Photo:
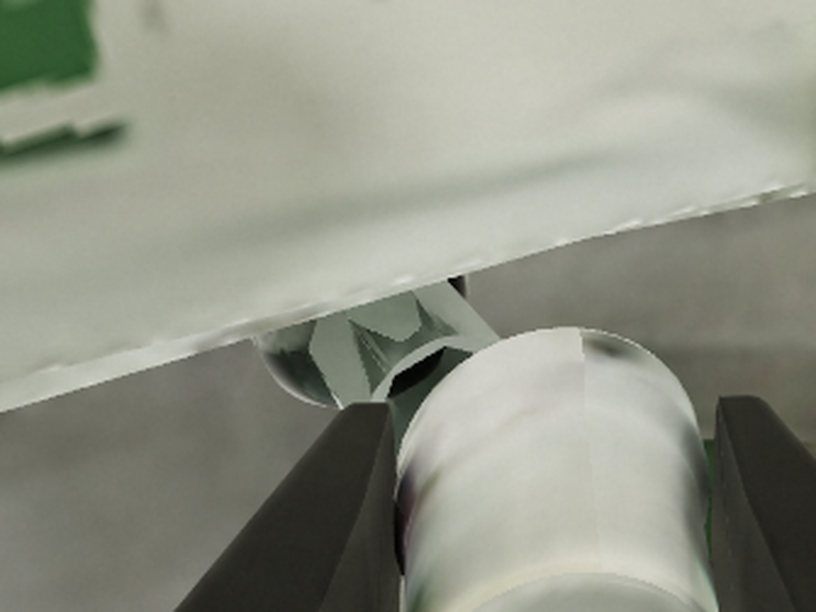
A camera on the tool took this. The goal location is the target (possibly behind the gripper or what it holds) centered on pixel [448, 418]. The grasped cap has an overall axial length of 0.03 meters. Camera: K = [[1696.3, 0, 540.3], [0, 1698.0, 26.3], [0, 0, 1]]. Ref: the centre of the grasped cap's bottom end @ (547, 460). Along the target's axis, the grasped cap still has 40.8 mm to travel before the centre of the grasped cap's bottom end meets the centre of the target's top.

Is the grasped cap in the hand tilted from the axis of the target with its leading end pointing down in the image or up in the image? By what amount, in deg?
up, 2 degrees
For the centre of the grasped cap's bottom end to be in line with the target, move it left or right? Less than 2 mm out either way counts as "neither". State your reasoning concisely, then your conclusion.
Leading end at (547, 460), target at (448, 418)
Gap along the axis ≈ 40.8 mm
Pushed straight on, it lands at (403, 281)
Its miss has a component of 43.4 px left
Scale that way ≈ 10.26 px/mm
Offset = 43.4 / 10.26 = 4.2 mm
Answer: right
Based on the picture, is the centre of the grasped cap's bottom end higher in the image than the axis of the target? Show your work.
Leading end at (547, 460), target at (448, 418)
Gap along the axis ≈ 40.8 mm
Pushed straight on, it lands at (403, 281)
Its miss has a component of 142.9 px up in the image
Scale that way ≈ 9.99 px/mm
Offset = 142.9 / 9.99 = 14.3 mm
Answer: yes
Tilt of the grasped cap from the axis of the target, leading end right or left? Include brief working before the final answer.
Leading end at (547, 460)
10 mm back along its center line: (552, 532)
If it were straight, that would be at (597, 522)
The difference has a component of 42.8 px left
At about 14.45 px/mm, that's 42.8 / 14.45 = 3.0 mm
Its rear end leans asin(3.0 / 10) = 17° that way, so its leading end points right
Answer: right
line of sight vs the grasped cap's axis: 27 degrees
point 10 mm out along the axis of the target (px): (479, 461)
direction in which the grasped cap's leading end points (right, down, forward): [-0.03, -0.22, 0.97]
